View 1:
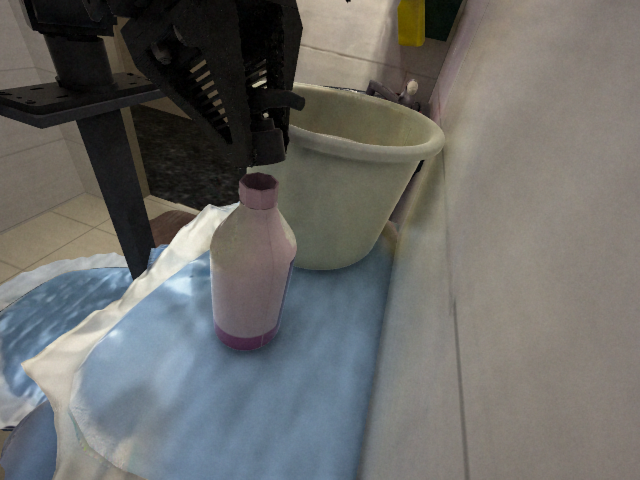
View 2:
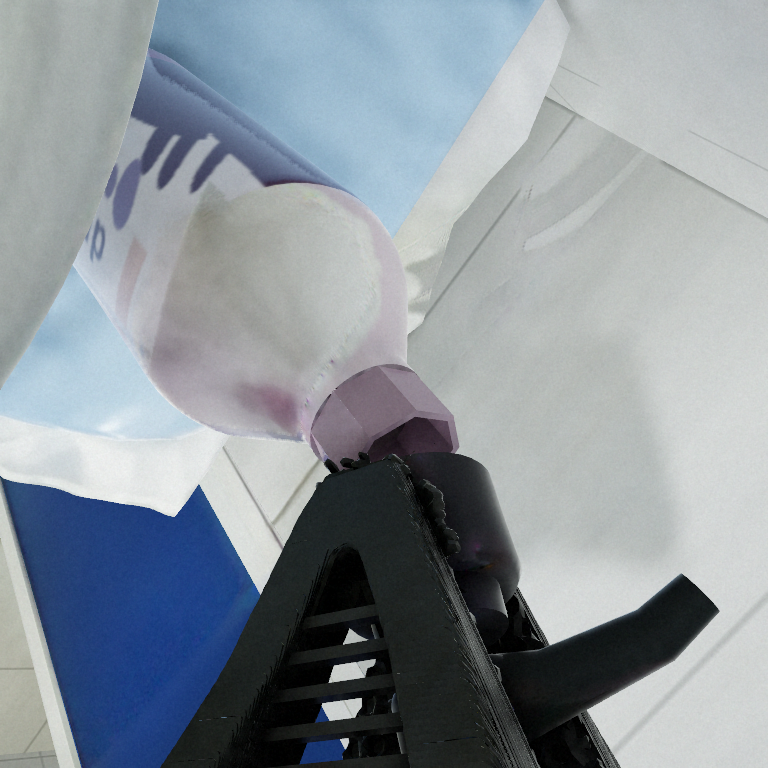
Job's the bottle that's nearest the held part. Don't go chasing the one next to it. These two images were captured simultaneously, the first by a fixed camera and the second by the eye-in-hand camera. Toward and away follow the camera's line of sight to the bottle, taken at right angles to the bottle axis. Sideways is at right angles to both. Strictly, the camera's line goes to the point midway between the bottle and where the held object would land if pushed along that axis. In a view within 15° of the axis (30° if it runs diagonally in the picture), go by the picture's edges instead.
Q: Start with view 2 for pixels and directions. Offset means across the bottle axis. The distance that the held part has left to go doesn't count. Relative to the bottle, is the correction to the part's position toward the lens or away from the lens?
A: Away from the lens

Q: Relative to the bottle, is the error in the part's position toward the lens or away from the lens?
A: Toward the lens

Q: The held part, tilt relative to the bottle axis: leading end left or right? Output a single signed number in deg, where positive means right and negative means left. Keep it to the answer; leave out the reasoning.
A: 18.2

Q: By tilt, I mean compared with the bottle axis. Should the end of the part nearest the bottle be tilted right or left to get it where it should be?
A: left

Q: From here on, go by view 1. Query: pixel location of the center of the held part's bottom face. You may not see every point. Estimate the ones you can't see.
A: (262, 161)

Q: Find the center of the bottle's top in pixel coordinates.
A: (259, 181)

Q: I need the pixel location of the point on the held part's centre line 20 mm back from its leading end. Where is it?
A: (257, 128)

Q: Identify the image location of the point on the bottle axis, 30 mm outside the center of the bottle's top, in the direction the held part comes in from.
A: (261, 136)

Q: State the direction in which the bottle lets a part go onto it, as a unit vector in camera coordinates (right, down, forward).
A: [-0.17, 0.76, 0.63]

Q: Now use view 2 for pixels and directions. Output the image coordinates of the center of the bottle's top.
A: (404, 462)

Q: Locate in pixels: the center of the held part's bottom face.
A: (406, 505)

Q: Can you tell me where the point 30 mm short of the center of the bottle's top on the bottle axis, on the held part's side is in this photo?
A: (498, 580)

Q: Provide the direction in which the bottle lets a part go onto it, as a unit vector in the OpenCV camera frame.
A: [-0.50, -0.58, 0.65]

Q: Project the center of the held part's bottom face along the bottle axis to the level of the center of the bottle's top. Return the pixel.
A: (374, 463)

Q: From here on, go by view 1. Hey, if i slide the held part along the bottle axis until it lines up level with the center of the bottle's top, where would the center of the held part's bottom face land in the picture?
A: (261, 176)

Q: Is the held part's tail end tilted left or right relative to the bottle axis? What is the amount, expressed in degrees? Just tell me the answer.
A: 11.7 deg left

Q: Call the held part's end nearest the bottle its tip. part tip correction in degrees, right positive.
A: -11.7

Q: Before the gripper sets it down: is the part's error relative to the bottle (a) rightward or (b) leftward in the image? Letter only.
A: a

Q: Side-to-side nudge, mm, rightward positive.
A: -1.2 mm
